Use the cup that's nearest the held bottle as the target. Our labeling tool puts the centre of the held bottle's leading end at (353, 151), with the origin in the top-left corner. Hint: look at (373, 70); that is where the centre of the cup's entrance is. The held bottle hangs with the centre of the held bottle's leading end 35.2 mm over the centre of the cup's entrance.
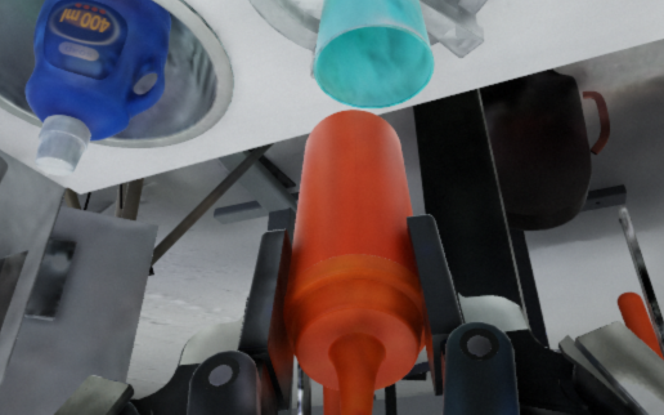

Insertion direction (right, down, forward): [-0.02, -0.83, 0.56]
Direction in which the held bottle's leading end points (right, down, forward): [-0.02, -0.49, 0.87]
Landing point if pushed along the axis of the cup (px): (351, 81)
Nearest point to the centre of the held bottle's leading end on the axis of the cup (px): (377, 141)

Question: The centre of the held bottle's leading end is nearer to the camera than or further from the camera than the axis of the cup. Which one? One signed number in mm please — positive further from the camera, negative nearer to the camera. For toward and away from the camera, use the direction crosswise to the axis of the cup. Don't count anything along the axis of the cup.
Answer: 6.1

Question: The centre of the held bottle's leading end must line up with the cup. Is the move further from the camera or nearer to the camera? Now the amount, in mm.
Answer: Nearer, 6.1 mm

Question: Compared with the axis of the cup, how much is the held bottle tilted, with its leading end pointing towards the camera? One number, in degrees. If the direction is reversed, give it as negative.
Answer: -26

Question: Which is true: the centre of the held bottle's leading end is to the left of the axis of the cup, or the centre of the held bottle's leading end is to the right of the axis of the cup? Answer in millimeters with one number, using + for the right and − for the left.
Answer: -9.2

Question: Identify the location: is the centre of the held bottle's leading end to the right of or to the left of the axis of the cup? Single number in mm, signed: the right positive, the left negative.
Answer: -9.2

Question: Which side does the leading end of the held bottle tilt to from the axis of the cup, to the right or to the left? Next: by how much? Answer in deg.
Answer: Left, 1°

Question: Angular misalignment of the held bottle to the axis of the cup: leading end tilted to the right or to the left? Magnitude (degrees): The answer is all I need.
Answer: Left, 1°
